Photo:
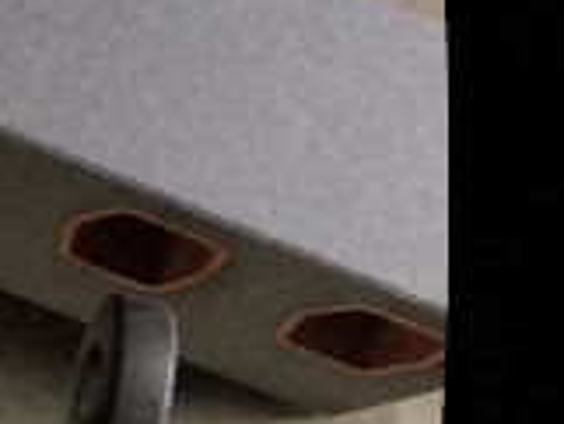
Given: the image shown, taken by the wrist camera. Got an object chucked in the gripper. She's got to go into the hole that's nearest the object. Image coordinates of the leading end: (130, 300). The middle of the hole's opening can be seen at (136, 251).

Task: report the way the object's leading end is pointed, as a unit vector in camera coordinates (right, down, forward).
[0.08, -0.96, 0.28]

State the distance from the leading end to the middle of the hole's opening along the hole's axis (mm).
6.9 mm

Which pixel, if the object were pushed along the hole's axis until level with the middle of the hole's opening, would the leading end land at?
(152, 234)

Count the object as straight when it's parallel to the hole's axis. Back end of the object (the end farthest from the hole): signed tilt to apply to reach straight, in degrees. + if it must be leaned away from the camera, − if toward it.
8°

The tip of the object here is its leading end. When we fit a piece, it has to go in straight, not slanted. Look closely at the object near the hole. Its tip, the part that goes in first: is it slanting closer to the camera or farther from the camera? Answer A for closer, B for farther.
B

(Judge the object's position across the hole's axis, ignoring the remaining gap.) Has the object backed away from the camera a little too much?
No

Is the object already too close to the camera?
Yes

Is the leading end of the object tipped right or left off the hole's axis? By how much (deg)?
left, 12 degrees

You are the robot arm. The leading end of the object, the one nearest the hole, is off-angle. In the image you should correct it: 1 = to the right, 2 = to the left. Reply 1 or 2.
1
